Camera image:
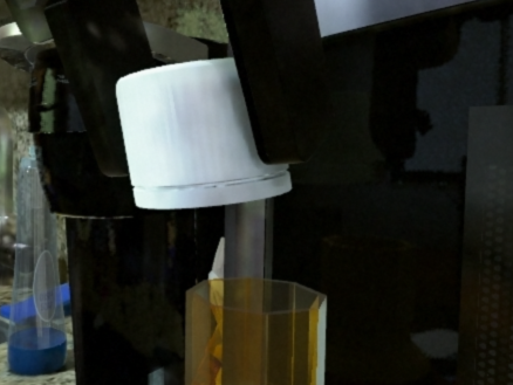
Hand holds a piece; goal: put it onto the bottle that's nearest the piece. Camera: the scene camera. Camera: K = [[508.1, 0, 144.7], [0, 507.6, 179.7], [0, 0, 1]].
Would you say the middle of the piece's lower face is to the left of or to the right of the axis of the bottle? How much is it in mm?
Left, 8.5 mm

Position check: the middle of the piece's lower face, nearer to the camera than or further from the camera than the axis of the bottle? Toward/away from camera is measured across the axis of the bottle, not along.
Further

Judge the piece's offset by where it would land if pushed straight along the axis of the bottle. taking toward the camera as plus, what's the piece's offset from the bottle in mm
-5.5 mm

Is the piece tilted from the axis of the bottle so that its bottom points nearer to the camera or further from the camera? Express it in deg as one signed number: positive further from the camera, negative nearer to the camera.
3

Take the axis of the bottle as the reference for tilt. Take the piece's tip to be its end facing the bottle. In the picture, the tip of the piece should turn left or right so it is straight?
left

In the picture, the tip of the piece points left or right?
right

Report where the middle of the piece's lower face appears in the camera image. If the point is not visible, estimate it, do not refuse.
x=212, y=195

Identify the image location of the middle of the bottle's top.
x=255, y=293

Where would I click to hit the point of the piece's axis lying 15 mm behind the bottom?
x=204, y=120

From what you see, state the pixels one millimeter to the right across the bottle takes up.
5.5

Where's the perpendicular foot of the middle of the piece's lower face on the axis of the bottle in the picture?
x=257, y=199

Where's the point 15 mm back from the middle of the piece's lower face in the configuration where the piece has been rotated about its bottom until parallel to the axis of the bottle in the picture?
x=213, y=120

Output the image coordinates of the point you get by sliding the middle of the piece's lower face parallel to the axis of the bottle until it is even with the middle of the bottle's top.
x=211, y=283
